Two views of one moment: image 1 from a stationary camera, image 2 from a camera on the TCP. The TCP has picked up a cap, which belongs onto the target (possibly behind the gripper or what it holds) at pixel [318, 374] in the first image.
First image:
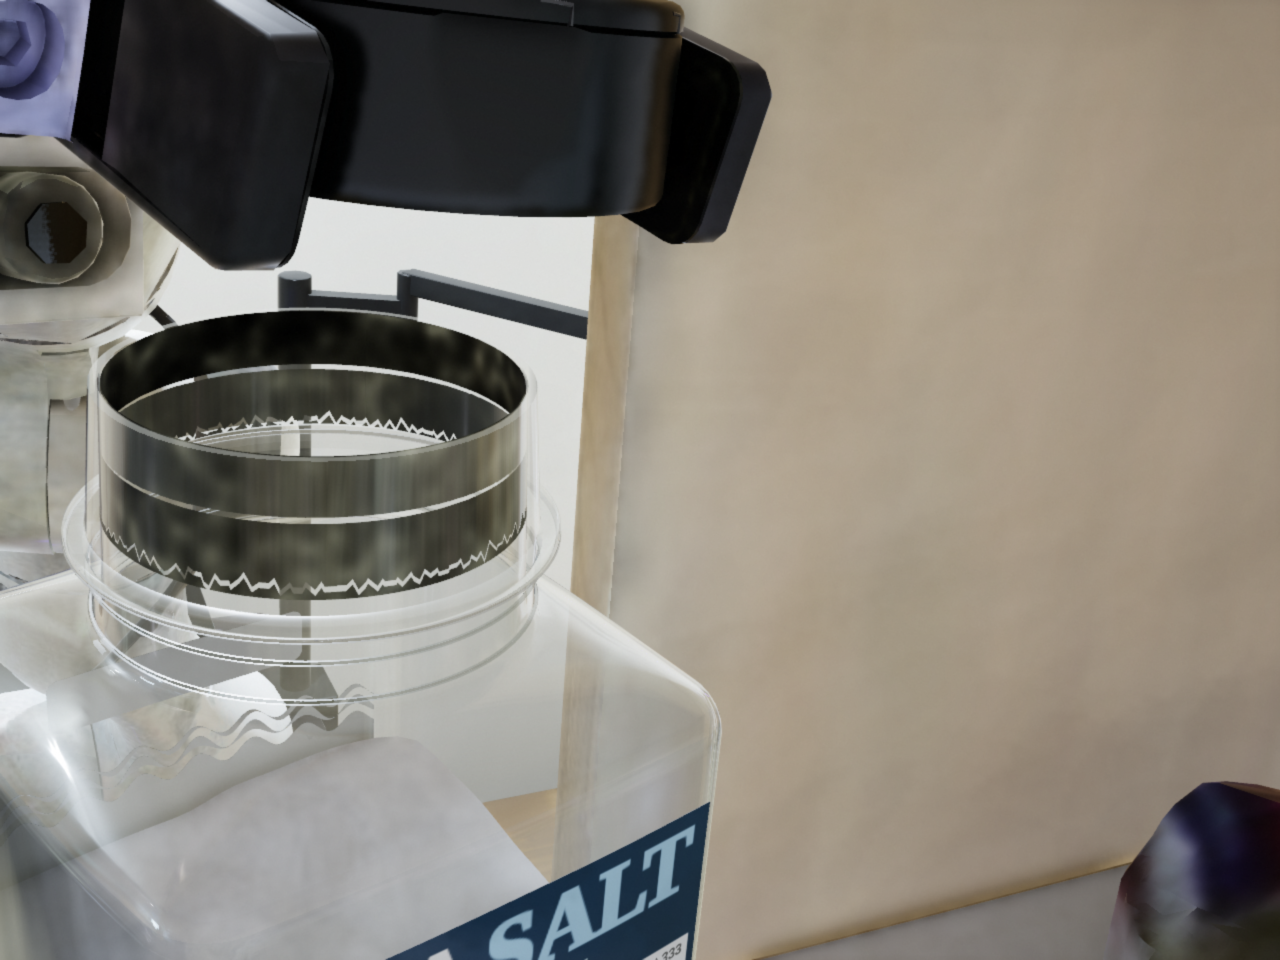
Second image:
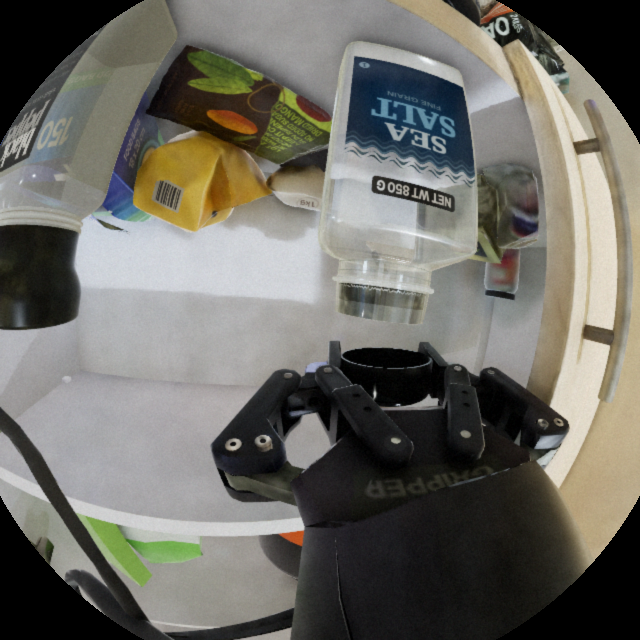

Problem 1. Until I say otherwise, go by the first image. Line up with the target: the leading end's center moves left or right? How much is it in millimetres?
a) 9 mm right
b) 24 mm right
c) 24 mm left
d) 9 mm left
d
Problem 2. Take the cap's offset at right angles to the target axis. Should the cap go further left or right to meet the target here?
left
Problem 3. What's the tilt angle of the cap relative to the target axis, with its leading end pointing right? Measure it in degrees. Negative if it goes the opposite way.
-3
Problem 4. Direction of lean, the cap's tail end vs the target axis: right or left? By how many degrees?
Right, 3°
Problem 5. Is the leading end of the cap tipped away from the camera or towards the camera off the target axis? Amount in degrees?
Towards, 5°
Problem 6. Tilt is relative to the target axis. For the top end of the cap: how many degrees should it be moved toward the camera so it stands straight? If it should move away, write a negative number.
+5°
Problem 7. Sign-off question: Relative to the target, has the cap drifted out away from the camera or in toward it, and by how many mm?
Out away from the camera, 2 mm
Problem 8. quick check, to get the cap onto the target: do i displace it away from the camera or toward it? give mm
toward the camera, 2 mm
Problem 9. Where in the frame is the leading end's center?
(408,170)
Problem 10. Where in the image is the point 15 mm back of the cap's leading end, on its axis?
(419,25)
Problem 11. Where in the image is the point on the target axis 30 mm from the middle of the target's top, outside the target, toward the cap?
(317,100)
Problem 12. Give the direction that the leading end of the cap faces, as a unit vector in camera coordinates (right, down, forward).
[-0.12, 0.95, 0.30]
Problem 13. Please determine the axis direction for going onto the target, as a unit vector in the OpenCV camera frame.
[-0.08, 0.91, 0.40]
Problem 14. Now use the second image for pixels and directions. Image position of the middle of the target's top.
(379,316)
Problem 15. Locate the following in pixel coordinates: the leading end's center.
(386,356)
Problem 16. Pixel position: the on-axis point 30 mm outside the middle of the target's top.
(370,368)
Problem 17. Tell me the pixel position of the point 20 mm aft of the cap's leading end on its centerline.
(383,388)
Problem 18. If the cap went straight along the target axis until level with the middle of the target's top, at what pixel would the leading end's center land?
(392,317)
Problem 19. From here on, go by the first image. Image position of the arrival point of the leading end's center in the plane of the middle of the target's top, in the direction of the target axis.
(404,370)
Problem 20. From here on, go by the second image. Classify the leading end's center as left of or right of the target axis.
Right
